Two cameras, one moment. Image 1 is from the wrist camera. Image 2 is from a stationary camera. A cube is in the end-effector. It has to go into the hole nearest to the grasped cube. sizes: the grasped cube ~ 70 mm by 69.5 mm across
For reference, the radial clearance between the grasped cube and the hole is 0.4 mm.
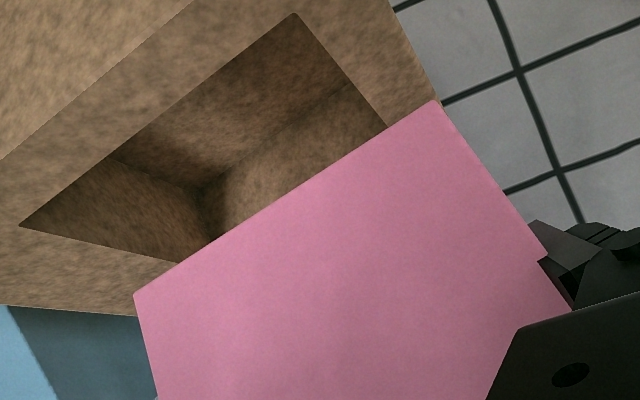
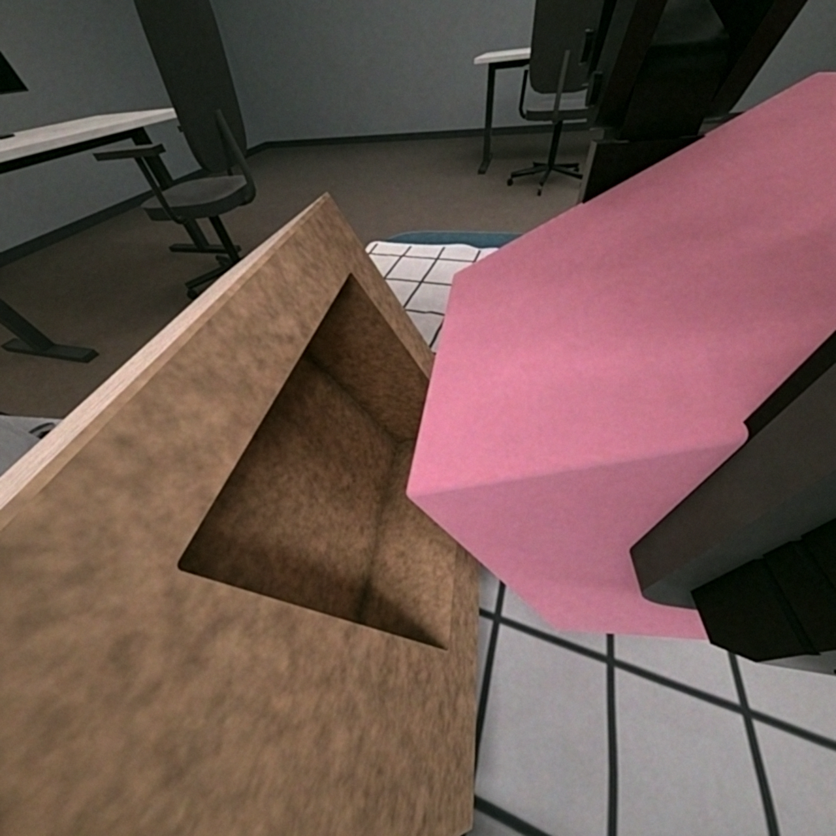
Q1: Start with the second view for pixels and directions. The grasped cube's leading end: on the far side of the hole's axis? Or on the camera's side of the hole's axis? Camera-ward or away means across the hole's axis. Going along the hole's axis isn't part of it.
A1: far side

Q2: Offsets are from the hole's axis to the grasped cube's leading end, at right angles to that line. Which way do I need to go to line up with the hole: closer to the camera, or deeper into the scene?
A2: Closer to the camera.

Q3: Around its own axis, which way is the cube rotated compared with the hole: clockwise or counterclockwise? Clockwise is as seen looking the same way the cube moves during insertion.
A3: clockwise

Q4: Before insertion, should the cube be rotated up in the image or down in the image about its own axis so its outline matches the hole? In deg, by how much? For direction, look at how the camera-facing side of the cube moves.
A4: 4 degrees down

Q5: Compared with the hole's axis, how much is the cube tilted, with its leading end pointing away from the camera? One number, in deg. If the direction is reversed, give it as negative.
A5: 1

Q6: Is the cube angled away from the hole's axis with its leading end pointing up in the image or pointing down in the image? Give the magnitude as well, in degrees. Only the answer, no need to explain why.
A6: 3 degrees down

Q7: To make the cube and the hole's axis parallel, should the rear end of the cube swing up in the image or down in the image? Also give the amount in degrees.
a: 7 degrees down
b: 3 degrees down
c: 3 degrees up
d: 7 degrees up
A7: b
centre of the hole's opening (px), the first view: [246, 182]
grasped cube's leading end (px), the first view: [338, 247]
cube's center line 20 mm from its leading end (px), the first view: [374, 319]
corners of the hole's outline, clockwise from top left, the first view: [16, 225], [294, 10], [408, 152], [221, 273]
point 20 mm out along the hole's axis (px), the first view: [275, 251]
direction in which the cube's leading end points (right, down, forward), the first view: [-0.40, -0.78, 0.48]
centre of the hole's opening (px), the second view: [399, 461]
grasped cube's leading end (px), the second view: [501, 443]
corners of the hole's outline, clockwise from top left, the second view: [350, 271], [465, 429], [448, 651], [173, 568]
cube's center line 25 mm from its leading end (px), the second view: [606, 419]
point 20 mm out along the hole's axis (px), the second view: [472, 447]
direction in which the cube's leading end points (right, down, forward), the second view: [-0.83, 0.26, 0.49]
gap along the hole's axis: 21.7 mm
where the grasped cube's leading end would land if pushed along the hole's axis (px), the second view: [431, 456]
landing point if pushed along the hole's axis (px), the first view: [305, 178]

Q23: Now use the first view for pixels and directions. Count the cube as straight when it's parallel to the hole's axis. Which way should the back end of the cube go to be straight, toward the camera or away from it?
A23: Away from the camera, by 3°.

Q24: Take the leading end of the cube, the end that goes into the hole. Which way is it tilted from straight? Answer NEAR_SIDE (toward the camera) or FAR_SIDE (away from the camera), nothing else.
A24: FAR_SIDE
